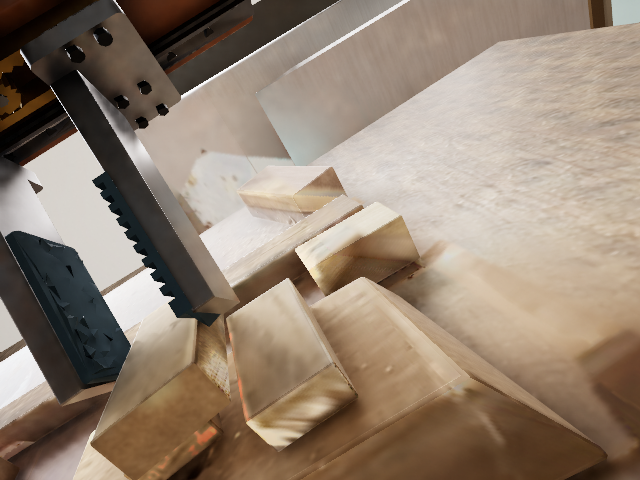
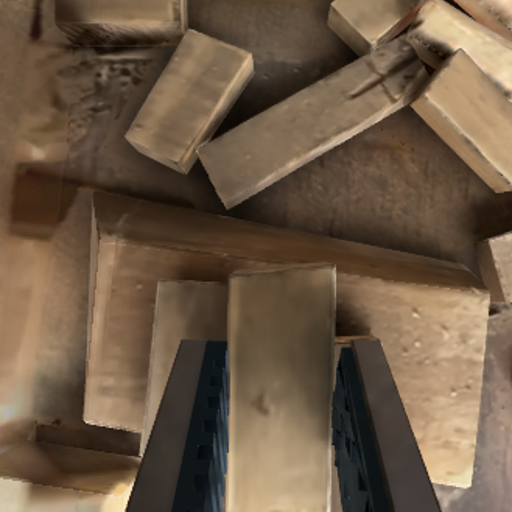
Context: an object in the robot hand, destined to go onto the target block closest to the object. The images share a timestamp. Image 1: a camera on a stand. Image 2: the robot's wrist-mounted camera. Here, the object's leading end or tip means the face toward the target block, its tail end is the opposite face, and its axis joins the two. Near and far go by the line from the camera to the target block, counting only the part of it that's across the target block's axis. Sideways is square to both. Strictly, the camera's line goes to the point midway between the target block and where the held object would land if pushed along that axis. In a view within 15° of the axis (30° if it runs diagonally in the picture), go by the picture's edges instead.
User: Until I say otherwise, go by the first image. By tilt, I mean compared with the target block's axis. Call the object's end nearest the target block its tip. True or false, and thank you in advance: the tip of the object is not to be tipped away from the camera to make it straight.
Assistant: False
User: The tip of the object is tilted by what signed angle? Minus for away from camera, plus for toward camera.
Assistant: +8.7°
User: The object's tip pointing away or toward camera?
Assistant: toward
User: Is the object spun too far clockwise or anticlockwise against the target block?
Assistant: anticlockwise
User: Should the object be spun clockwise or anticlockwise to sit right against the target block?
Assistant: clockwise
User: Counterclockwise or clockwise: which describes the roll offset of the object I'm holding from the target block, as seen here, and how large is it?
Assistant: Counterclockwise, 1.7°.
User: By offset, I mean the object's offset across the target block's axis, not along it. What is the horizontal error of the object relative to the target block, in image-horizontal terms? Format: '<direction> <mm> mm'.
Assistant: left 20.4 mm
